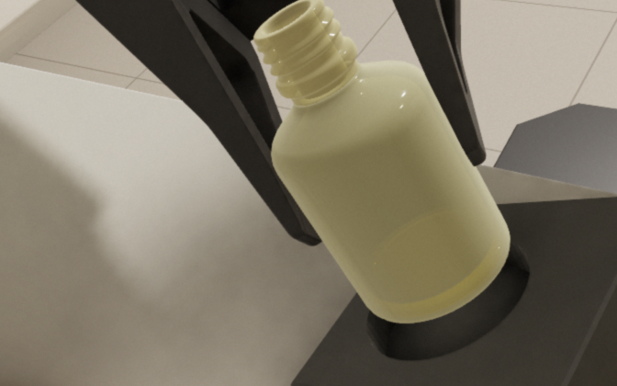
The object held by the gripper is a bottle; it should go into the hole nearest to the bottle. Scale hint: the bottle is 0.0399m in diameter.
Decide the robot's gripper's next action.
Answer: Move the bottle 1.8 mm left and 2.6 mm toward the camera. Then push it straight in.
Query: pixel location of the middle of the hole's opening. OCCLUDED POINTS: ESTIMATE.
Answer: [444, 294]
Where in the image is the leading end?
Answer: [437, 268]
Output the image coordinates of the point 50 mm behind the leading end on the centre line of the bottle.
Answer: [340, 108]
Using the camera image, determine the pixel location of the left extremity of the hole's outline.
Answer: [368, 338]
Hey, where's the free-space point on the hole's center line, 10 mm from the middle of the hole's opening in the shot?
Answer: [427, 265]
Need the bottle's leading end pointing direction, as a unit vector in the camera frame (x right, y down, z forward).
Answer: [0.50, 0.74, 0.44]
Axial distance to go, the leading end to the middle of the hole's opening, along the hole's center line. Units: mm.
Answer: 6.0 mm
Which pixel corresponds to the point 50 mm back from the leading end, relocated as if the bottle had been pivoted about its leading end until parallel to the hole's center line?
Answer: [340, 105]
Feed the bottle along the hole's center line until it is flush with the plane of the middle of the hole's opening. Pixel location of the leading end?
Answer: [447, 285]
